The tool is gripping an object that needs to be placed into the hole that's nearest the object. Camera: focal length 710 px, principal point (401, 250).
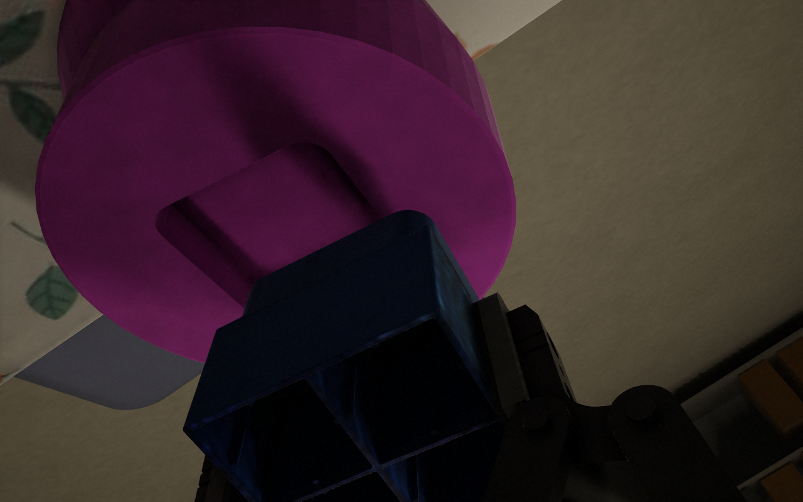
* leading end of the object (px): (378, 322)
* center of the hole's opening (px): (285, 241)
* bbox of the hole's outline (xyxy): [141, 132, 416, 326]
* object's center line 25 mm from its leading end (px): (378, 379)
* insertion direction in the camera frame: [-0.07, -0.71, 0.70]
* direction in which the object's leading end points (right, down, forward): [-0.02, -0.50, 0.87]
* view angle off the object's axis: 36°
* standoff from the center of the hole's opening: 29.1 mm
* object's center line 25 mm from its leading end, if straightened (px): (382, 396)
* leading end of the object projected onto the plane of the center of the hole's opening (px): (374, 250)
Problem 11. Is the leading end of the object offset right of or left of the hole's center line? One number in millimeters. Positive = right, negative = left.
27.5
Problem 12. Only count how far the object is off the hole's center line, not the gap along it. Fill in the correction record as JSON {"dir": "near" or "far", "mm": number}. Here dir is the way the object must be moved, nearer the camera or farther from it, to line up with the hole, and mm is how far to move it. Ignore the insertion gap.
{"dir": "near", "mm": 3.5}
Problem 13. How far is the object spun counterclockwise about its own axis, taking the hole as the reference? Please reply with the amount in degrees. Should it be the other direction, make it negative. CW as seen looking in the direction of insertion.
-1
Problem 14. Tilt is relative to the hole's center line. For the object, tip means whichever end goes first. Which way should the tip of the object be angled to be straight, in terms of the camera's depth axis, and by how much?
Toward the camera, 15°
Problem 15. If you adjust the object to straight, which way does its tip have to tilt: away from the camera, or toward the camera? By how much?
Toward the camera, 15 degrees
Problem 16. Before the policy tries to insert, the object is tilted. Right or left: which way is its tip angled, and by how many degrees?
Right, 3 degrees
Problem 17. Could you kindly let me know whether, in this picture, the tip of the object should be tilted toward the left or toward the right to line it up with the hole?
The tip should be tilted toward the left.
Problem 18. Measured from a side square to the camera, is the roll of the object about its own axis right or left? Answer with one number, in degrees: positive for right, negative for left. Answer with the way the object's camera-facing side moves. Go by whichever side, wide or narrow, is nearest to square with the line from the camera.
-30
